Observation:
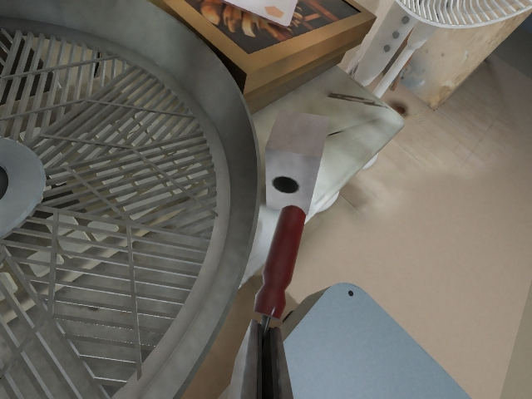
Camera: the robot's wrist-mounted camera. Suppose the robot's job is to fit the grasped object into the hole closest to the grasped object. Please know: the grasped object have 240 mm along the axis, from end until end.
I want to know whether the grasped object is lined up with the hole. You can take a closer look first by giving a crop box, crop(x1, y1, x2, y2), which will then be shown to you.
crop(220, 130, 410, 320)
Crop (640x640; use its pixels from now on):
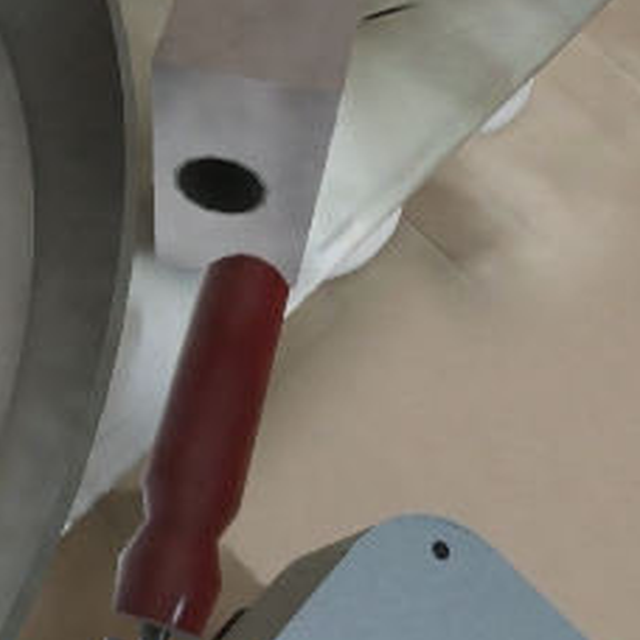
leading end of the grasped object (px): (249, 268)
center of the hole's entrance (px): (220, 186)
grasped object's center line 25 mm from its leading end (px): (224, 364)
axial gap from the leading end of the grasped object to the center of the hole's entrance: 19.1 mm
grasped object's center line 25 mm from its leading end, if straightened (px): (227, 363)
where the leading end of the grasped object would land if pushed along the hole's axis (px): (265, 204)

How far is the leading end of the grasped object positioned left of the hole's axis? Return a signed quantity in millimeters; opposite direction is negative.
-11.7

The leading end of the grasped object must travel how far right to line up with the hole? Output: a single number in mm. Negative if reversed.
-11.7

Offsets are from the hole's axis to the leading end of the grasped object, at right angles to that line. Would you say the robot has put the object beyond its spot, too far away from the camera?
Yes

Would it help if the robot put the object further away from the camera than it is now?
No
